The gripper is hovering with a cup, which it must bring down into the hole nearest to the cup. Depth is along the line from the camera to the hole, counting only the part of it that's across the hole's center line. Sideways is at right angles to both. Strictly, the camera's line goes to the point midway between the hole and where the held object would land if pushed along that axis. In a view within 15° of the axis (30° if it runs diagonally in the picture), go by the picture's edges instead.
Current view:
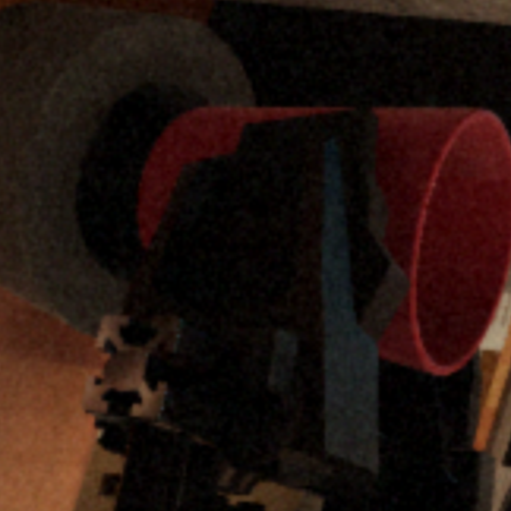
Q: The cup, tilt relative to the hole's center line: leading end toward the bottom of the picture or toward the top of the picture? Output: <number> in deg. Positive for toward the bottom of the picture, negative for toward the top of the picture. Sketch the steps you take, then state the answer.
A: Leading end at [198, 195]
50 mm back along its center line: [444, 239]
If it were straight, that would be at [438, 260]
The difference has a component of 22.1 px toward the top of the picture
At about 6.46 px/mm, that's 22.1 / 6.46 = 3.4 mm
Its tail end leans asin(3.4 / 50) = 4° that way, so its leading end points toward the bottom of the picture
Final answer: 4
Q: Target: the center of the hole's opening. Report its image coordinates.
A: [157, 182]
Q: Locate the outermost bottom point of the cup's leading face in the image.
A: [177, 283]
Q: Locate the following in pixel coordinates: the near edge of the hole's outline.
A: [82, 159]
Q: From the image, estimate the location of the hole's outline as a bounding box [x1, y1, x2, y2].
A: [76, 80, 225, 281]
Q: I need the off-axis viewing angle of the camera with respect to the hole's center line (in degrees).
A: 46
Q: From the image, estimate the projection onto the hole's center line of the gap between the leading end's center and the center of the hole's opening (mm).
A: 12.8
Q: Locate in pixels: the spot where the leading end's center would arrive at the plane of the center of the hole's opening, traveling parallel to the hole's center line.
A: [151, 181]
